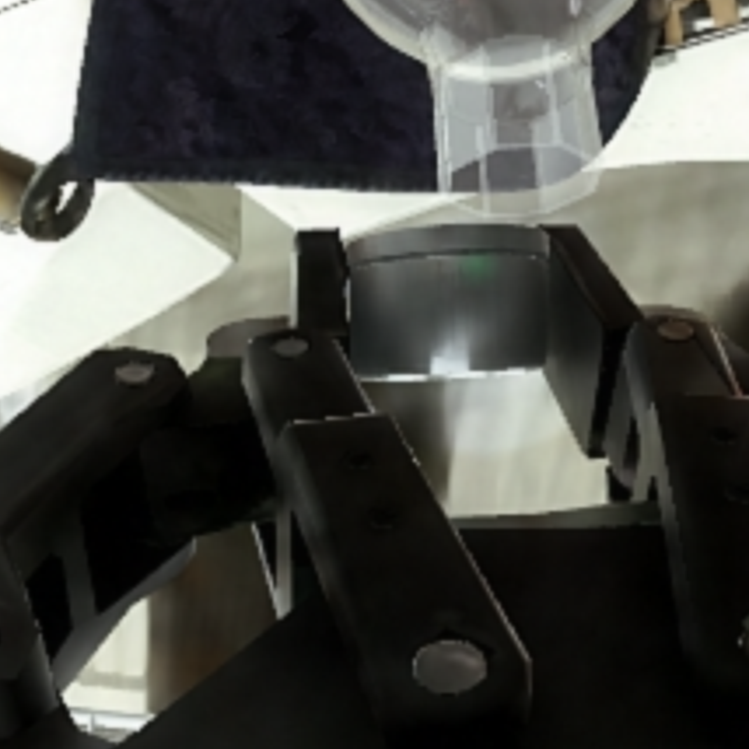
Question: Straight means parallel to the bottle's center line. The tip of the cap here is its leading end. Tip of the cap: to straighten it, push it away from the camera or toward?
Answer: Away

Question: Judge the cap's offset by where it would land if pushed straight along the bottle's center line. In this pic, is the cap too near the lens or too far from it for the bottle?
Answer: Too far

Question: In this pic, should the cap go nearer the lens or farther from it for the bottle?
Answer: Nearer

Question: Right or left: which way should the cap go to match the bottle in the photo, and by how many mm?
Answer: Right, 12.1 mm

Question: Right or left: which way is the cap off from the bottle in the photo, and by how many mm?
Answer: Left, 12.1 mm
